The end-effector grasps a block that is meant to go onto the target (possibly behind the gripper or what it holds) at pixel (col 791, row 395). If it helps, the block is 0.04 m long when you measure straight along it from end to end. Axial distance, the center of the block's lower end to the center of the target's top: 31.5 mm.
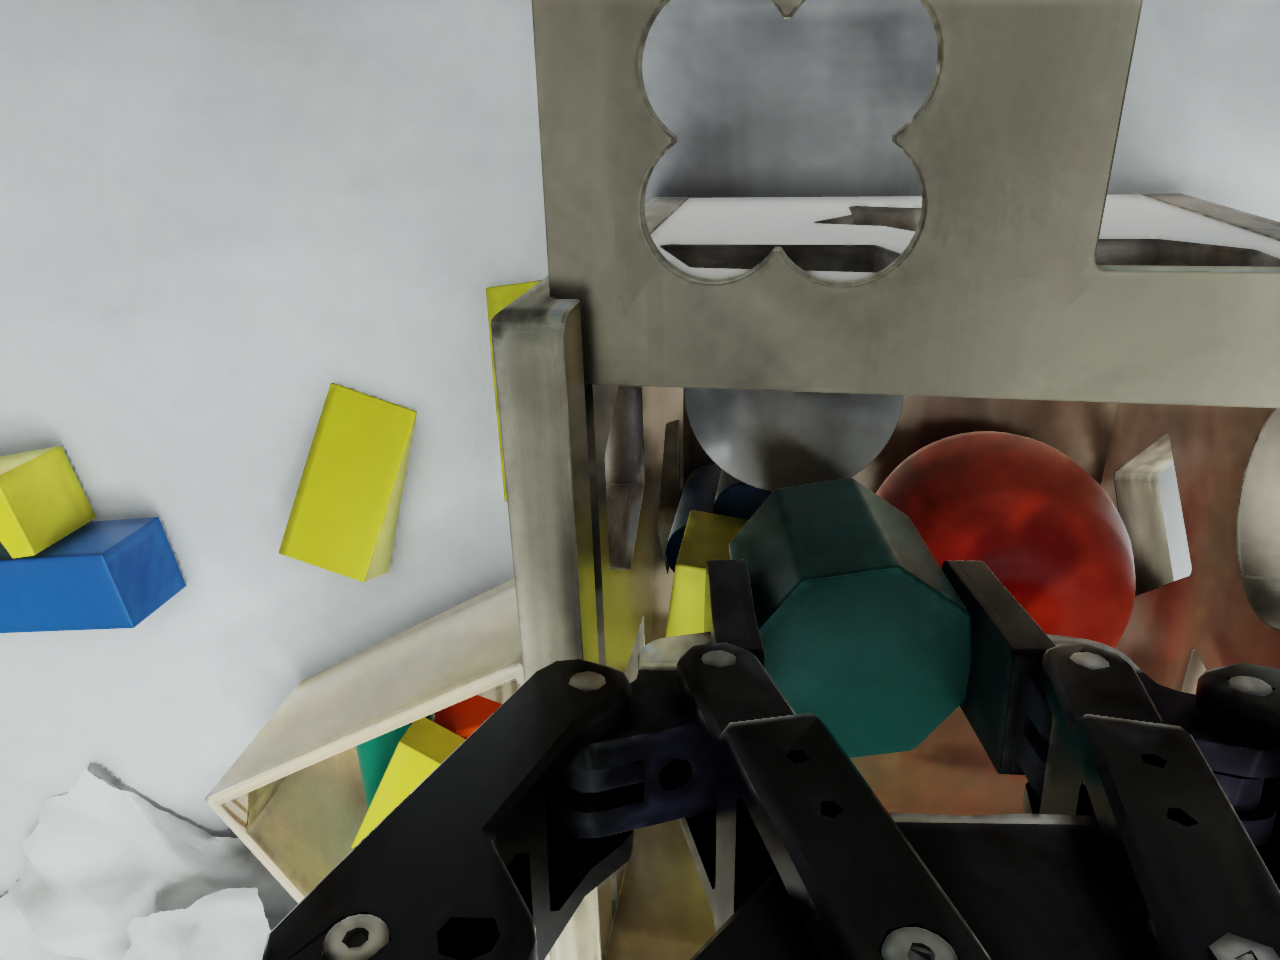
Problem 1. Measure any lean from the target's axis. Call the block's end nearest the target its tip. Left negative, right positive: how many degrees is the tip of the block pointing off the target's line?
-8°
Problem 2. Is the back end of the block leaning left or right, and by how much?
Right, 8°
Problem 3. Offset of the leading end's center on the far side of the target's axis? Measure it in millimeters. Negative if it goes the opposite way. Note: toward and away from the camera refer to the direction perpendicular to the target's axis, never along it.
27.1
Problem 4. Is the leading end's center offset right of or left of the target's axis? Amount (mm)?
6.9 mm right
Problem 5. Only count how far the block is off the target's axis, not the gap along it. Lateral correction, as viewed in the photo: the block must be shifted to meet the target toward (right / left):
Left
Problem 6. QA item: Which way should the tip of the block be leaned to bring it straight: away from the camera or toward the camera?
The tip should be leaned 2° toward the camera.
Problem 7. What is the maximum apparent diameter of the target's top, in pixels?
221
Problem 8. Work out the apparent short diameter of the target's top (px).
203
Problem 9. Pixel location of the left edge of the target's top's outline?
[683, 396]
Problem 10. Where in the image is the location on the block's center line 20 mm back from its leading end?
[838, 609]
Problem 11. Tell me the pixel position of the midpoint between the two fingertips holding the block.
[838, 605]
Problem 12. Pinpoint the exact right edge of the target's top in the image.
[904, 393]
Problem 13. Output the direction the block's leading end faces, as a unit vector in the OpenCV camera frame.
[0.03, -0.36, 0.93]
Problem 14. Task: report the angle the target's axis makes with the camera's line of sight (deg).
18
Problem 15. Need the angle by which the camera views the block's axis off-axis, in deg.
28
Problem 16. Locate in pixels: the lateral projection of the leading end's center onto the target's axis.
[788, 444]
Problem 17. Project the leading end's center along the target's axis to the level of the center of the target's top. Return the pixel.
[820, 500]
